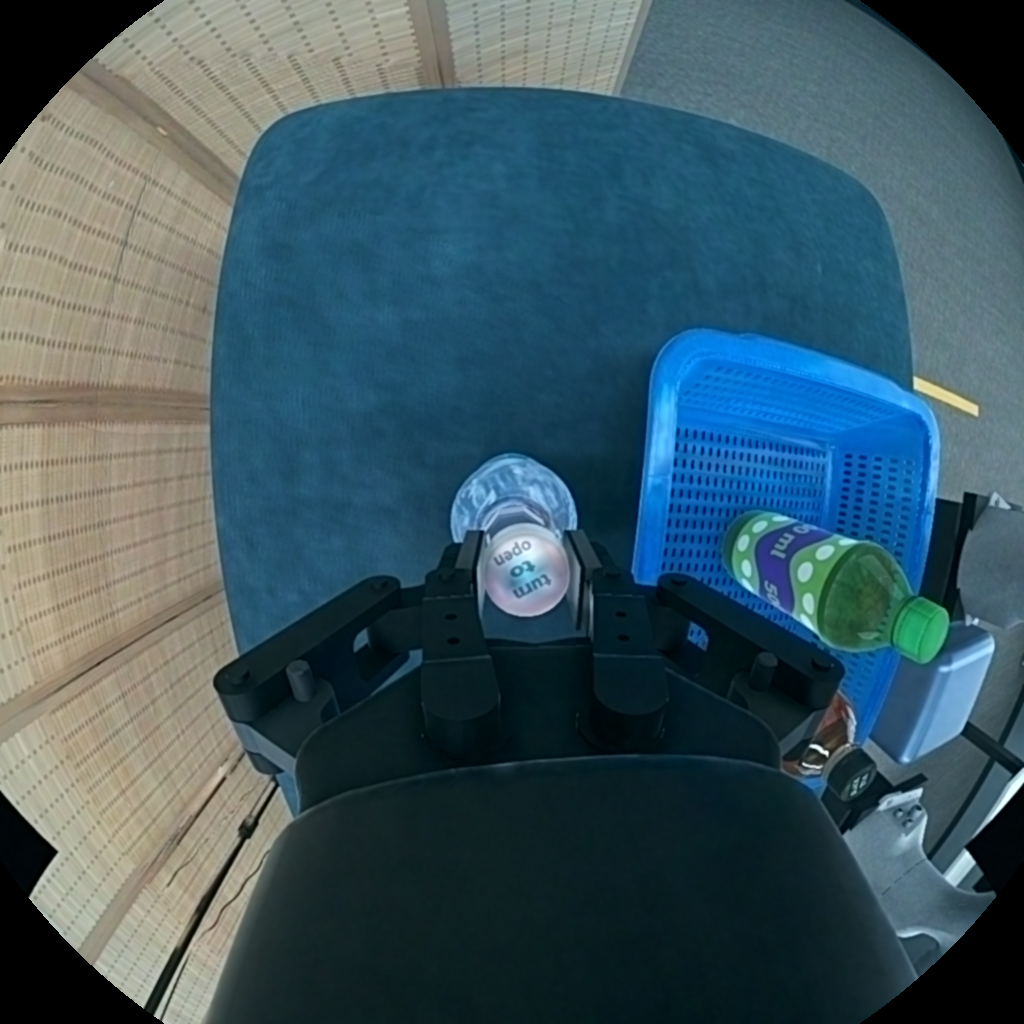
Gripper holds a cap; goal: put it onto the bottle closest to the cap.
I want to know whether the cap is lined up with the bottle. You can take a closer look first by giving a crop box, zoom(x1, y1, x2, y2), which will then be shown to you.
zoom(410, 470, 580, 640)
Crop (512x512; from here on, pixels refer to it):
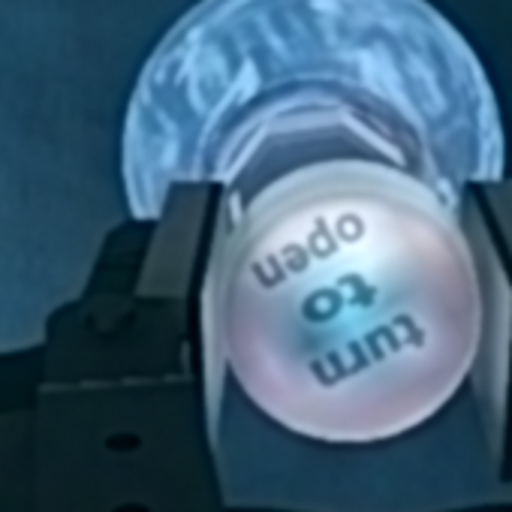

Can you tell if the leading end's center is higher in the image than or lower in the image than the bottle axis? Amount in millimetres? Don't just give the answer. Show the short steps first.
Leading end at (345, 284), bottle at (318, 221)
Gap along the axis ≈ 5.1 mm
Pushed straight on, it lands at (344, 272)
Its miss has a component of 51.5 px toward the bottom of the picture
Scale that way ≈ 7.66 px/mm
Offset = 51.5 / 7.66 = 6.7 mm
Answer: Lower, 6.7 mm

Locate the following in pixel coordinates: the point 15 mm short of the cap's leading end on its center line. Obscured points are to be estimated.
(350, 317)

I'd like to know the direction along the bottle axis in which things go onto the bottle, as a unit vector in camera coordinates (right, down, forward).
[-0.01, -0.16, 0.99]

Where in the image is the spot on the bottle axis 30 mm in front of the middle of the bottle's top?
(323, 289)

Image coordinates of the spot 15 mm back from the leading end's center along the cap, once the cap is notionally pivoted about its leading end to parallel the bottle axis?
(351, 321)
